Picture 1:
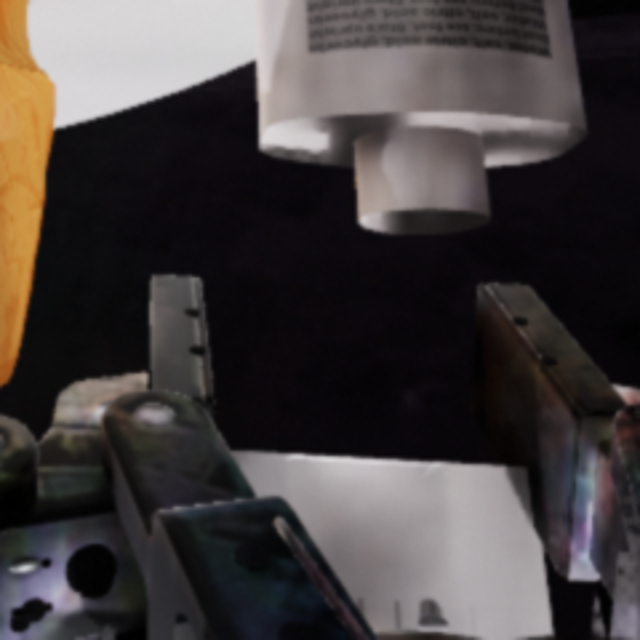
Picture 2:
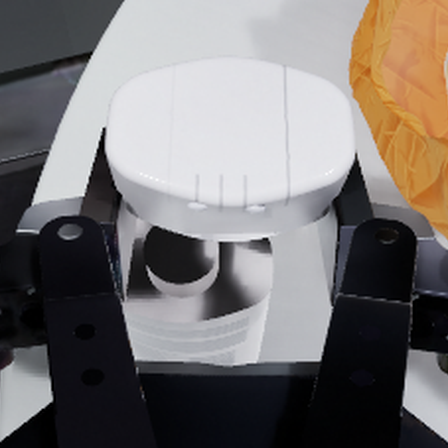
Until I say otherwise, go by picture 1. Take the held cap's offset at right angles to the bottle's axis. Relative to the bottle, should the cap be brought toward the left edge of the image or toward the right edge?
It should be brought toward the right edge.
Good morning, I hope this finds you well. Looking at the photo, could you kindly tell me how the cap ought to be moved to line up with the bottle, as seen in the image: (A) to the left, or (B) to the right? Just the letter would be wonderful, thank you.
B
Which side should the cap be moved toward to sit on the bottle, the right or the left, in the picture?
right
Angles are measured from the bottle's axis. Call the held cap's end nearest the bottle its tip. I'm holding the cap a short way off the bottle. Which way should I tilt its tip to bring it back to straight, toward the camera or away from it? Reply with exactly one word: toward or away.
toward
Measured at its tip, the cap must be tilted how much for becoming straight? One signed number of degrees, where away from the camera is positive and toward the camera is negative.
-1.8°
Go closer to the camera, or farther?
Closer.
